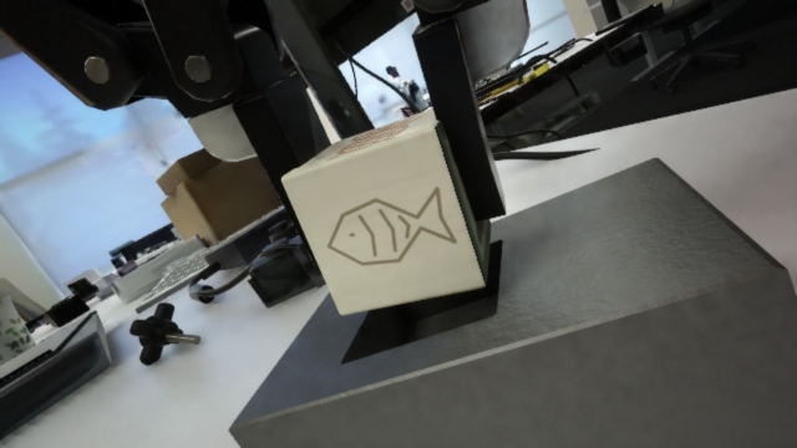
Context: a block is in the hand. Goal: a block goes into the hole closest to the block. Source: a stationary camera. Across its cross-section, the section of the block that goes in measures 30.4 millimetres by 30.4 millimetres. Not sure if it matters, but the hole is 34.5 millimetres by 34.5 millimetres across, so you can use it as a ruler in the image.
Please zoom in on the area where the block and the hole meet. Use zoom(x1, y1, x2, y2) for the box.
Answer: zoom(280, 108, 620, 448)
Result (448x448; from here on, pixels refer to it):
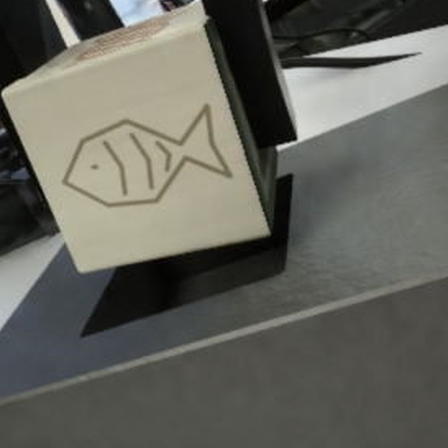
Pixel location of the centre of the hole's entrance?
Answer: (195, 248)
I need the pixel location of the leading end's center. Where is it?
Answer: (187, 210)
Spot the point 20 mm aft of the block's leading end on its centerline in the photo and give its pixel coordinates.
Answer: (148, 99)
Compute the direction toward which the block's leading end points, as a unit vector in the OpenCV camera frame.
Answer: [0.33, 0.90, 0.29]
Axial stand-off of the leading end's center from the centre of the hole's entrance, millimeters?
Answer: 6.5 mm
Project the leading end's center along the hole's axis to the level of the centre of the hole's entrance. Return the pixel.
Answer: (205, 243)
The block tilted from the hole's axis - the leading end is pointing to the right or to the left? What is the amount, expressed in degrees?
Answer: Left, 8°
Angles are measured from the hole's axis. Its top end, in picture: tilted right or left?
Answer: right
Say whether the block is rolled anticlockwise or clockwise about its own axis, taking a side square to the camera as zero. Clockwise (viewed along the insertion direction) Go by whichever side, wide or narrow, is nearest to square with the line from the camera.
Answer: Clockwise
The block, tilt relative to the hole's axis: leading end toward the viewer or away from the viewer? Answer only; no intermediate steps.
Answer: Away
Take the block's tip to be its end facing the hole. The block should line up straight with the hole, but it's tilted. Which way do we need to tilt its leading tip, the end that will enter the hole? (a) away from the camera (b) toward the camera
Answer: b
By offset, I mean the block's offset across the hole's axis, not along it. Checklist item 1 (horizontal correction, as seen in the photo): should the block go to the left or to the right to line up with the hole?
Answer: Left
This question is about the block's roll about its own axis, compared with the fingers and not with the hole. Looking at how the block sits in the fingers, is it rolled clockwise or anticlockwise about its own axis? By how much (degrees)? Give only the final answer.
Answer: Clockwise, 2°
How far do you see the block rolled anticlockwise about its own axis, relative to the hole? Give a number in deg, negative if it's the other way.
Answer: 1
